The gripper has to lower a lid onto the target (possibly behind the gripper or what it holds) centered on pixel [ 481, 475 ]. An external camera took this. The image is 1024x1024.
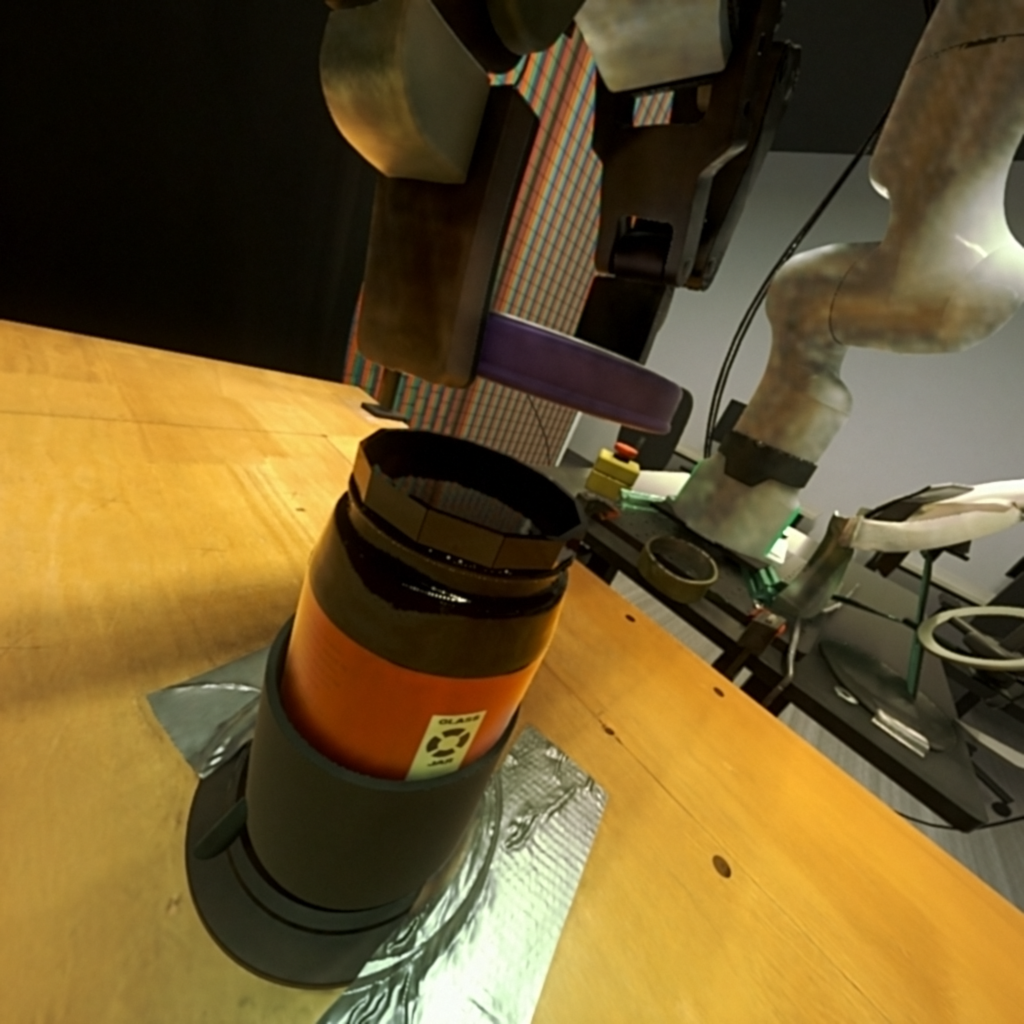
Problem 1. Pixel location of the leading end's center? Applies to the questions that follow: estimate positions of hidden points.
(527, 383)
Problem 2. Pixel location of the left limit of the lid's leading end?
(387, 335)
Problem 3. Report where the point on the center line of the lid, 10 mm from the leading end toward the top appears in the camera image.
(541, 339)
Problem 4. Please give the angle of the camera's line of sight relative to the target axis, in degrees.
70.8°
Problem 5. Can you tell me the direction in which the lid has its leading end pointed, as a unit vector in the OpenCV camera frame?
[-0.31, 0.89, 0.34]
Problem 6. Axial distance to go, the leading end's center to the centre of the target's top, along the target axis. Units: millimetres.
25.5 mm
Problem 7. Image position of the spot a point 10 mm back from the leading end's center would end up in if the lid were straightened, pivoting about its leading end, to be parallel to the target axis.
(544, 340)
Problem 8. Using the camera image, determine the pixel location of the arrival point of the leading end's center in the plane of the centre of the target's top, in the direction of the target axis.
(490, 479)
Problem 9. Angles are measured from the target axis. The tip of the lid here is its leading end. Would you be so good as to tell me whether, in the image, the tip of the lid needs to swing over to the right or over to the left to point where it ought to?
It needs to swing 3.5° over to the left.
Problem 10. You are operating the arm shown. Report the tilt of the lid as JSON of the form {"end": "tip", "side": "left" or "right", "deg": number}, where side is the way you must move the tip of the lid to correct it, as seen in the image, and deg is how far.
{"end": "tip", "side": "left", "deg": 3.5}
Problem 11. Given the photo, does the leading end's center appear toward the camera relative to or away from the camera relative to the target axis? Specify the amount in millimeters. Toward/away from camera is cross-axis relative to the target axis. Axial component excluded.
toward, 0.5 mm
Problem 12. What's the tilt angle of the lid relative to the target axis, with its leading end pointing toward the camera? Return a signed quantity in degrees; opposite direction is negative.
2.5
